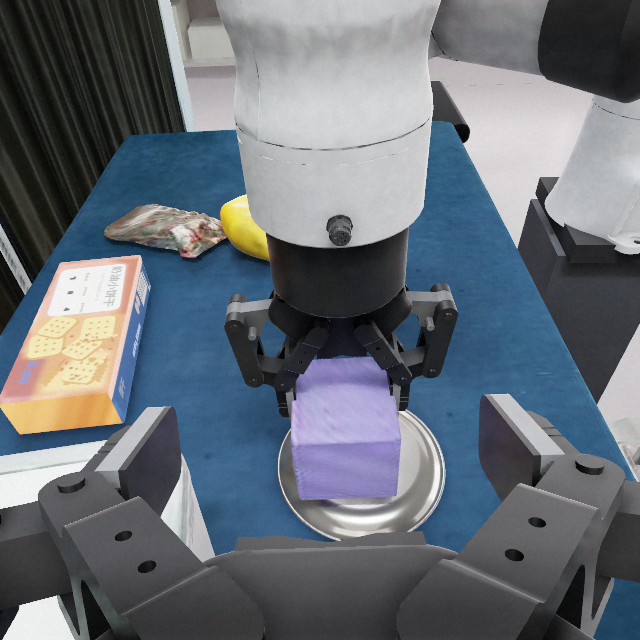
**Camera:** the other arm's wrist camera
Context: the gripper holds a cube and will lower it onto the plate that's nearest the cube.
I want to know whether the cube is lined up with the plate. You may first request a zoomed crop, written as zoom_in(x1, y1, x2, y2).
zoom_in(140, 300, 480, 640)
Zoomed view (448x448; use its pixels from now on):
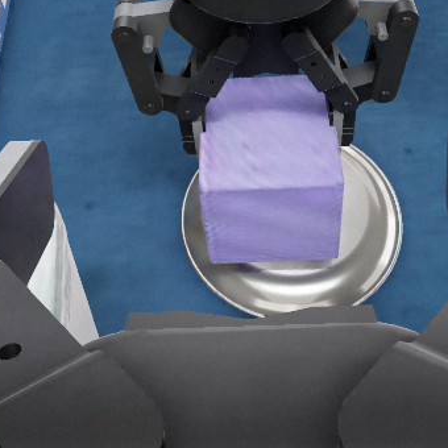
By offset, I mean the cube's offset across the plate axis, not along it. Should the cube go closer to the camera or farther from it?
Farther
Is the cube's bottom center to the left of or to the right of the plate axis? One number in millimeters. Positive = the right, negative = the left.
-12
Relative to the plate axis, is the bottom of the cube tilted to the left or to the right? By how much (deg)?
0.8 degrees right
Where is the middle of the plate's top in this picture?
(290, 202)
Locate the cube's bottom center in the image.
(270, 204)
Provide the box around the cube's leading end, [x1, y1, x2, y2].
[210, 151, 338, 265]
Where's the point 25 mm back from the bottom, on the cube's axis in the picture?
(270, 179)
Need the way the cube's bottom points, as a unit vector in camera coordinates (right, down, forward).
[0.05, 0.74, 0.67]
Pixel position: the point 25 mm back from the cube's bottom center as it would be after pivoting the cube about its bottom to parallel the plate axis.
(270, 179)
